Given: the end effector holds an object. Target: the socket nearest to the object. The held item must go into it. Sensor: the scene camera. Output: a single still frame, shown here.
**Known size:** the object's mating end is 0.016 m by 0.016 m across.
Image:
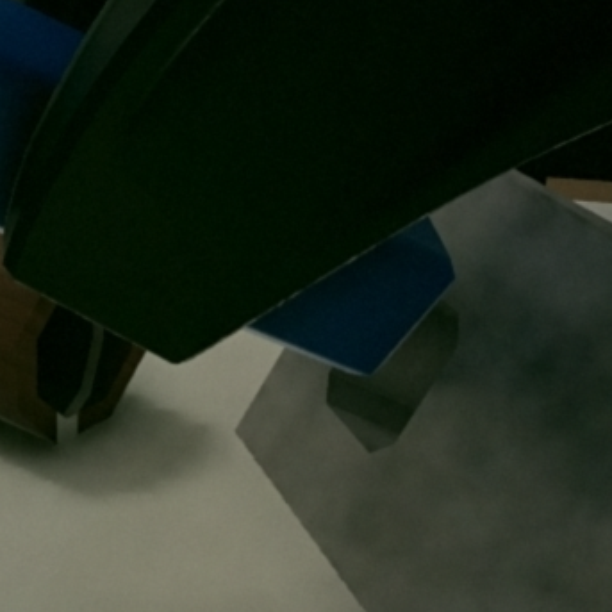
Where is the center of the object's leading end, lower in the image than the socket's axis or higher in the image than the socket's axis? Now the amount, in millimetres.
7.0 mm higher
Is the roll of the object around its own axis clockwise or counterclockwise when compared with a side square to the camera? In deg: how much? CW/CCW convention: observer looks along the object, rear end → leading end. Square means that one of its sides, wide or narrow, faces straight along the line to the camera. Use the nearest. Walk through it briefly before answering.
Across its leading end, its midline runs from (360, 340) to (445, 240)
Square to the camera, that would run from (372, 353) to (432, 228)
So it's rolled about 25° clockwise
Answer: 25 degrees clockwise
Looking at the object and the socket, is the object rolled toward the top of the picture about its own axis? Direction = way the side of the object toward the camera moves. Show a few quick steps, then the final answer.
Across its leading end, its midline runs from (360, 340) to (445, 240)
Matched to the socket, that would run from (367, 349) to (438, 231)
So it's rolled about 16° toward the bottom of the picture
Answer: no
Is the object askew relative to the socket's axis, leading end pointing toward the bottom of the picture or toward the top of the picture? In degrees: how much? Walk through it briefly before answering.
Leading end at (402, 291)
30 mm back along its center line: (155, 183)
If it were straight, that would be at (158, 176)
The difference has a component of 7.4 px toward the bottom of the picture
At about 10.87 px/mm, that's 7.4 / 10.87 = 0.7 mm
Its rear end leans asin(0.7 / 30) = 1° that way, so its leading end points toward the top of the picture
Answer: 1 degree up
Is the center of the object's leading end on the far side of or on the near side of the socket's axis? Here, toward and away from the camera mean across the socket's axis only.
near side
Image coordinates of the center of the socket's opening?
(389, 360)
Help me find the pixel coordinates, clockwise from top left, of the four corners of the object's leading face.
(424, 201), (467, 281), (379, 383), (343, 300)
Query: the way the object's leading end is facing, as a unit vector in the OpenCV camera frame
[0.86, 0.30, 0.41]
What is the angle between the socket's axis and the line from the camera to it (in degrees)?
55
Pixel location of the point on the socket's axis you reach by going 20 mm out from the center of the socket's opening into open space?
(238, 293)
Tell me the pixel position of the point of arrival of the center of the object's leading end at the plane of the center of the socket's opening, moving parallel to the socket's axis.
(439, 309)
